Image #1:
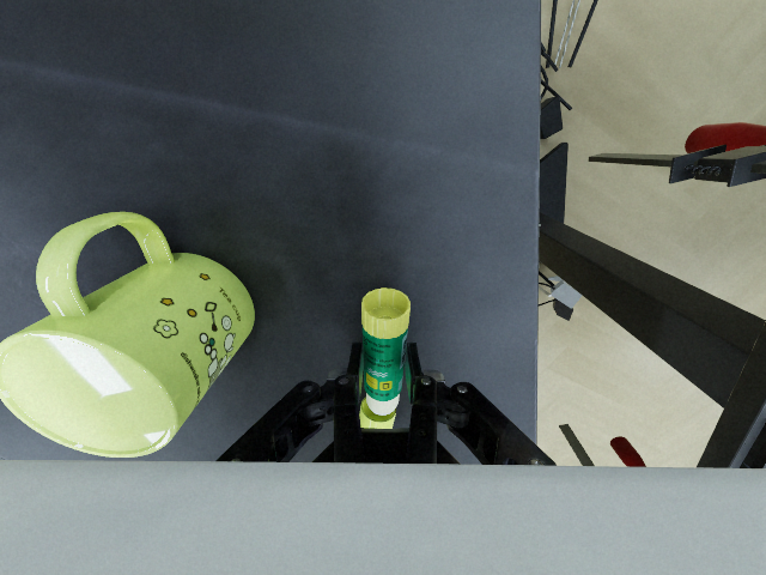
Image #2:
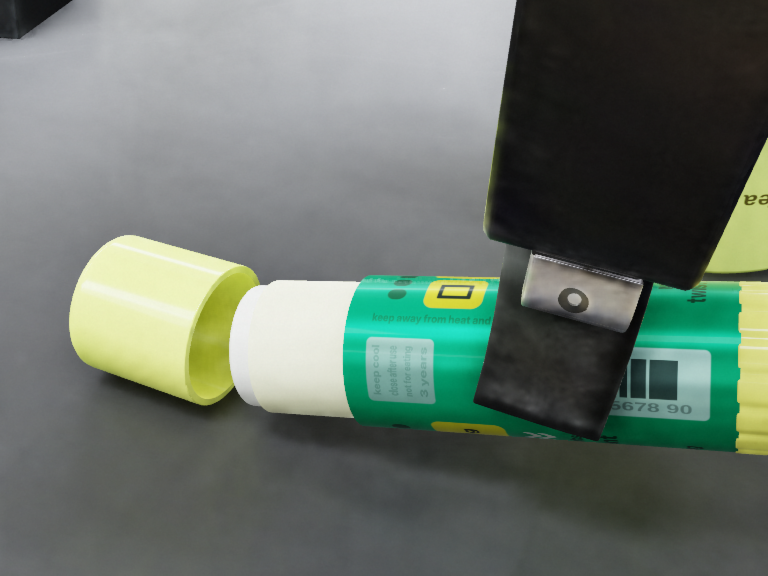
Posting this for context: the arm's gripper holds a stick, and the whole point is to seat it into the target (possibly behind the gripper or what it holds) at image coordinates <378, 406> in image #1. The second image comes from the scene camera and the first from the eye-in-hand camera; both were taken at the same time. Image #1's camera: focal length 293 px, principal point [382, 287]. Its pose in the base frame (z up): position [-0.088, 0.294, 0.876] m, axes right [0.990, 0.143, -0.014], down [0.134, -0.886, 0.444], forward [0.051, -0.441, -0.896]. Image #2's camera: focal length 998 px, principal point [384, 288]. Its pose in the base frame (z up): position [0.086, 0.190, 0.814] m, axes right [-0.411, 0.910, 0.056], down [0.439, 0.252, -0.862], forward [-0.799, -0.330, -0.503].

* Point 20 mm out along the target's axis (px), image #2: [309, 362]
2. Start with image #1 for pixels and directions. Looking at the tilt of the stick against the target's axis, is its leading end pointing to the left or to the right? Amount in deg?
Right, 5.1 deg
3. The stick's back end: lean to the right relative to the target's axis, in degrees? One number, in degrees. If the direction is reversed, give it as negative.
-5.1
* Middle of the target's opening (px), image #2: [225, 336]
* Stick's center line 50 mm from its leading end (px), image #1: [383, 364]
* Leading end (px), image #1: [382, 401]
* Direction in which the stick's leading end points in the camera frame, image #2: [-0.94, -0.02, 0.33]
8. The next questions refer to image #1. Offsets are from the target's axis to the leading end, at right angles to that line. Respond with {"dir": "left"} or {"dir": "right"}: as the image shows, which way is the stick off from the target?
{"dir": "right"}
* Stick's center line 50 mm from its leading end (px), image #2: [493, 355]
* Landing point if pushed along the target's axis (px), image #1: [381, 408]
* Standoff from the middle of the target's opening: 8.5 mm
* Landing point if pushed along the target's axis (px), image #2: [220, 334]
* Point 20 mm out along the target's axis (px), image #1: [382, 389]
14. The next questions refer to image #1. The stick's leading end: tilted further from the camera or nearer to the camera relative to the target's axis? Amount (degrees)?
Further, 12.6 deg
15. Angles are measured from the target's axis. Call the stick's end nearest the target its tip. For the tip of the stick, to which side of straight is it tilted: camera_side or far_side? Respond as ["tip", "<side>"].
["tip", "far_side"]
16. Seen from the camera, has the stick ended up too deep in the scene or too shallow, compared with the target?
Too shallow
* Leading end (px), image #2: [256, 345]
